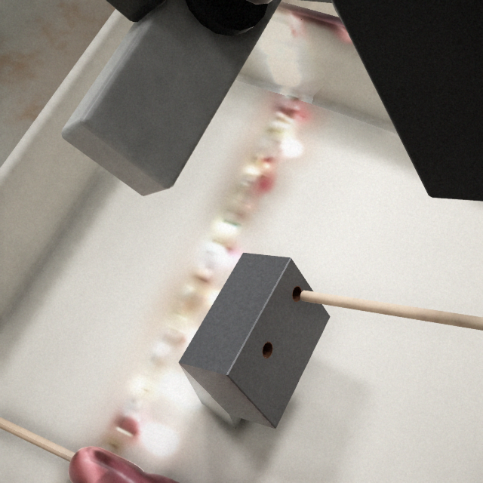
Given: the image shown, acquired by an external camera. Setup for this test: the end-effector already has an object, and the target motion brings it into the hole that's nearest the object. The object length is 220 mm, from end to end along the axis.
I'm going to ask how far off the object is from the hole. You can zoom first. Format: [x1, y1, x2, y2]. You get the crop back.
[290, 250, 390, 350]
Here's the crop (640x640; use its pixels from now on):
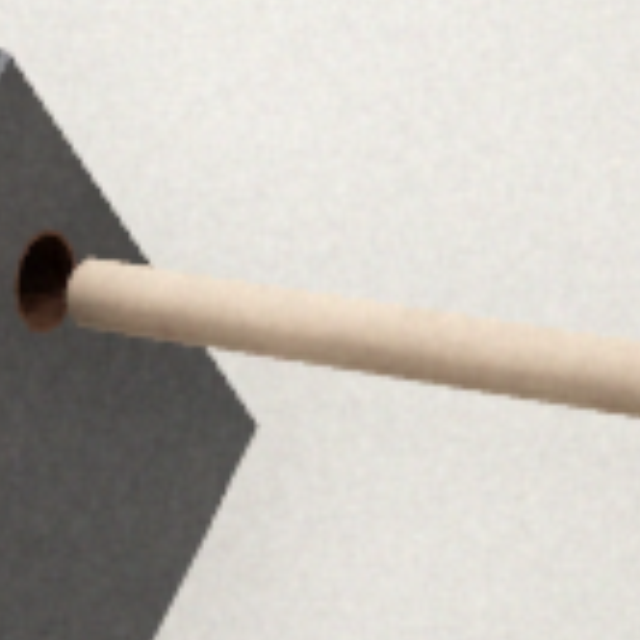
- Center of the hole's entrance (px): (45,281)
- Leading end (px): (81,291)
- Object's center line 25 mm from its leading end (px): (454,352)
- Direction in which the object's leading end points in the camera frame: [-0.76, -0.08, 0.64]
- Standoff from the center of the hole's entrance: 1.1 mm
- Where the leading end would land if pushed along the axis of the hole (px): (66,289)
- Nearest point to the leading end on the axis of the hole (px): (61,283)
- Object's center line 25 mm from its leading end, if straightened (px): (452,346)
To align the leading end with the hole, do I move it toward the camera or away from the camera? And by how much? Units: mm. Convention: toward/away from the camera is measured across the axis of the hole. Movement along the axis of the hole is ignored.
Toward, 2.2 mm
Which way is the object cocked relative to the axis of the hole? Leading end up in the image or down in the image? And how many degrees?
Up, 1°
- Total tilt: 1°
